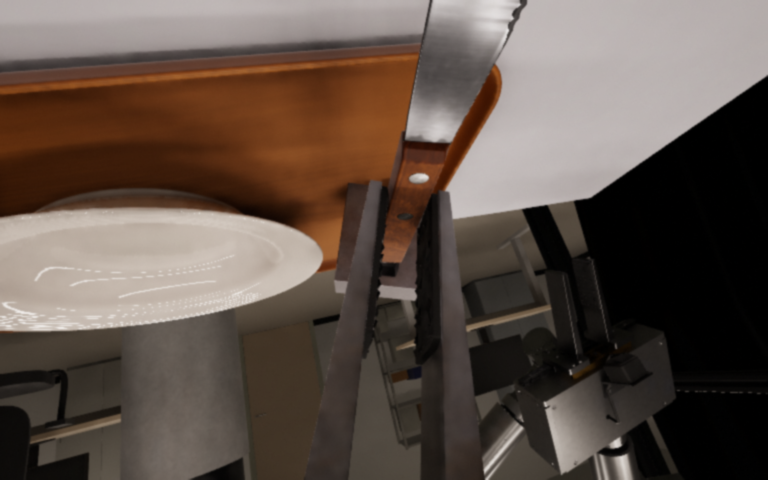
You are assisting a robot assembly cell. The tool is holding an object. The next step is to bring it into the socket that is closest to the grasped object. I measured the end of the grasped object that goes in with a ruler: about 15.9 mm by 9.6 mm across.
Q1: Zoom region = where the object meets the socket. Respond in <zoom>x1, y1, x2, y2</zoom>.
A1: <zoom>310, 190, 430, 310</zoom>
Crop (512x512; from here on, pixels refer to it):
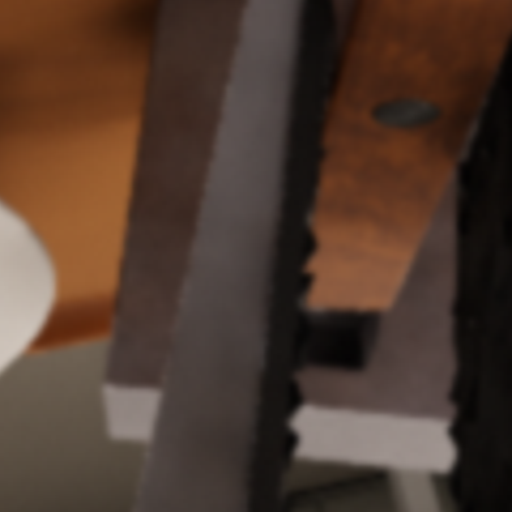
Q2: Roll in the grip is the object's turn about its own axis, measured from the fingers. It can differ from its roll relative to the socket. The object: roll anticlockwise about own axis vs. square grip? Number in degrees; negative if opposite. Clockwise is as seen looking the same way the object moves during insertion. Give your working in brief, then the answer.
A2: Across its leading end, its midline runs from [275, 272] to [396, 276]
Square in the fingers, that would run from [275, 266] to [396, 282]
So it's rolled about 6° anticlockwise
Answer: 6
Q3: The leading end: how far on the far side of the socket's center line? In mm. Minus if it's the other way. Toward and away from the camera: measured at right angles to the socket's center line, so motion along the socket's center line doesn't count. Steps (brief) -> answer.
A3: Leading end at [336, 274], socket at [314, 322]
Gap along the axis ≈ 28.5 mm
Pushed straight in, it lands at [313, 339]
Its miss has a component of 16.0 px nearer to the camera
Scale that way ≈ 6.69 px/mm
Offset = 16.0 / 6.69 = 2.4 mm
Answer: -2.4
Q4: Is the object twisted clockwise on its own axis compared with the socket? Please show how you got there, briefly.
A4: Across its leading end, its midline runs from [275, 272] to [396, 276]
Matched to the socket, that would run from [275, 267] to [396, 280]
So it's rolled about 5° anticlockwise
Answer: no
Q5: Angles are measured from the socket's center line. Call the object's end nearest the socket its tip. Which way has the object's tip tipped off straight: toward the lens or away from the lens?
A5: Away from the lens, by 2°.
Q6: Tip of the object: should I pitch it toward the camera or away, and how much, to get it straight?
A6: Toward, 2°
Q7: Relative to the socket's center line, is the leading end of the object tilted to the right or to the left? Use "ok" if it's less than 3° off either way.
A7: ok
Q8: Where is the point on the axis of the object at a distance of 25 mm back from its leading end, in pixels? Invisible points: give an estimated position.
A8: [359, 205]
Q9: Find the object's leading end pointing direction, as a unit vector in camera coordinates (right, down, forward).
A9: [-0.09, 0.34, 0.94]
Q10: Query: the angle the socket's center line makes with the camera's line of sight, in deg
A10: 18
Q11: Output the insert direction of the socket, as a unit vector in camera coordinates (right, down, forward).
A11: [-0.10, 0.36, 0.93]
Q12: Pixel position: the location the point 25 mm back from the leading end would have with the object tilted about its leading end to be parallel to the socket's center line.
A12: [362, 199]
